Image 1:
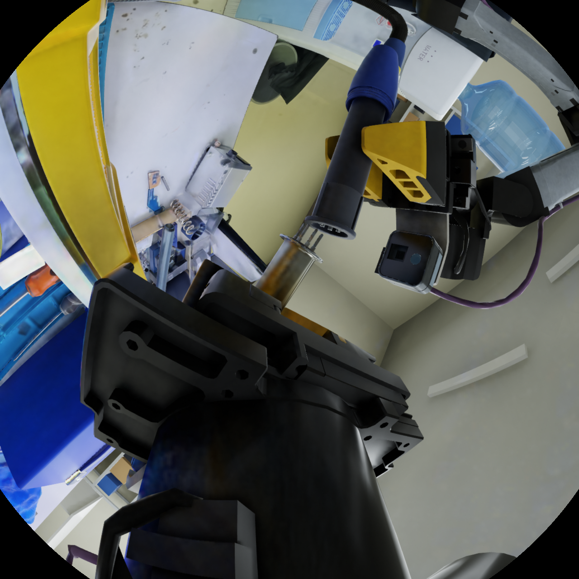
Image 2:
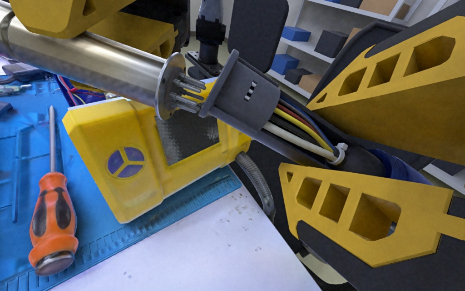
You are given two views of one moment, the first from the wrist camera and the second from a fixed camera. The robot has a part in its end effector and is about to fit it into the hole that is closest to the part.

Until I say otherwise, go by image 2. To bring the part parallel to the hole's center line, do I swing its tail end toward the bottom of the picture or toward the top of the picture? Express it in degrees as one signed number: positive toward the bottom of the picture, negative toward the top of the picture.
-11
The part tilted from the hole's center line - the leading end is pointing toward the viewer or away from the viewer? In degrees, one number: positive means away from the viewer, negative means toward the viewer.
-8
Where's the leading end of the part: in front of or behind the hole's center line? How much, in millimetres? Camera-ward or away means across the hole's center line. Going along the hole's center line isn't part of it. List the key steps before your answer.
Image 2: leading end at (201, 98), hole at (215, 83)
Image 1: leading end at (314, 229), hole at (329, 230)
Let g be the gap along the axis, d the offset away from image 2's camera, and s the offset downward in image 2
s ≈ 8.4 mm
In image 2 it looks 2.1 mm out along the axis: 1.0 g = 2.1
In image 1 it looks -8.5 mm across the axis (right is positive): -0.51 d - 0.86 s = -8.5
Solving: g = 2.1 mm, d = 2.5 mm
So: behind, 2.5 mm
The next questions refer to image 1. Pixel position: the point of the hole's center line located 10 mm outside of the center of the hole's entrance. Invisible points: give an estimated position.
(323, 246)
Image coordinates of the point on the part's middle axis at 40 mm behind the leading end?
(275, 288)
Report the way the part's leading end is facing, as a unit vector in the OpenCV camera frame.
[0.55, -0.83, -0.08]
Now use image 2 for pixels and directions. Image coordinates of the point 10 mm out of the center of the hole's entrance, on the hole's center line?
(193, 70)
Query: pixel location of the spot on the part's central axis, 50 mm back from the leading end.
(87, 58)
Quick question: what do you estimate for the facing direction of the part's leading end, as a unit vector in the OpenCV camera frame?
[0.95, 0.32, 0.06]
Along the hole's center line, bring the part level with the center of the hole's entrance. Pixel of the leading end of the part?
(205, 101)
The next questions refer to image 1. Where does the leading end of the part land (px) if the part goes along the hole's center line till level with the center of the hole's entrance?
(315, 226)
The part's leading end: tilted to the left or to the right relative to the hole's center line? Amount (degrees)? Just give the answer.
right, 14°
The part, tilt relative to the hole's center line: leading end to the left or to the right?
right
